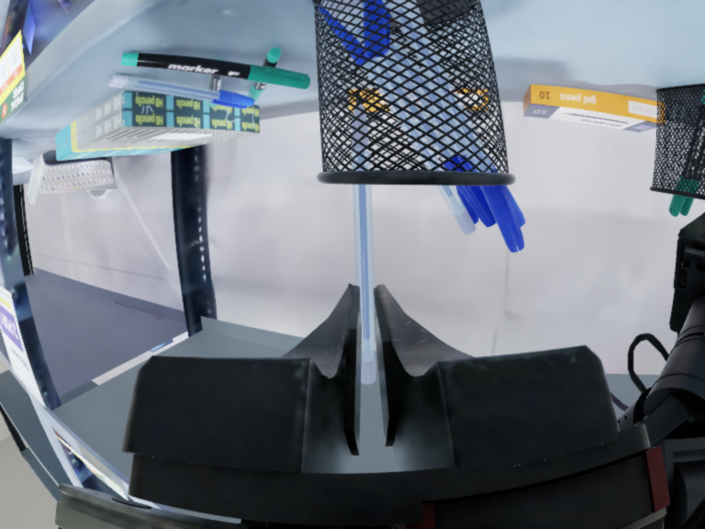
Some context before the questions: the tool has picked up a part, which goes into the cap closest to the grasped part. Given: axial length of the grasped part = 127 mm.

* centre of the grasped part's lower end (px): (358, 91)
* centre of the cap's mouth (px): (375, 54)
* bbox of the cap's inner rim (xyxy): [366, 51, 384, 57]
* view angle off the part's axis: 74°
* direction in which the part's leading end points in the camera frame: [-0.04, -0.98, -0.21]

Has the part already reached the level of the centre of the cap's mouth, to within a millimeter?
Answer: no
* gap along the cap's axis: 16.3 mm
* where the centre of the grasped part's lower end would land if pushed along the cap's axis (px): (357, 54)
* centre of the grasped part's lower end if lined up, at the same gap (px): (377, 91)

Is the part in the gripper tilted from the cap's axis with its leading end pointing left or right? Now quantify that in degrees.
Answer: left, 1°

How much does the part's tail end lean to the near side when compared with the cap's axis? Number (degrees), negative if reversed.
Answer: 3

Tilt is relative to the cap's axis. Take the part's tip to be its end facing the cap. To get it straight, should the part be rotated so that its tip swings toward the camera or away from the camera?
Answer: Toward the camera

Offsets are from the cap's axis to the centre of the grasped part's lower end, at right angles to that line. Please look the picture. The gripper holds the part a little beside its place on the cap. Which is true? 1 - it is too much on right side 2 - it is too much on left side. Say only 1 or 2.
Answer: 2

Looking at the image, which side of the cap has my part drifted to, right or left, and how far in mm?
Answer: Left, 7.6 mm

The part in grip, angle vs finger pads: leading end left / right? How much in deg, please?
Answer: 0°
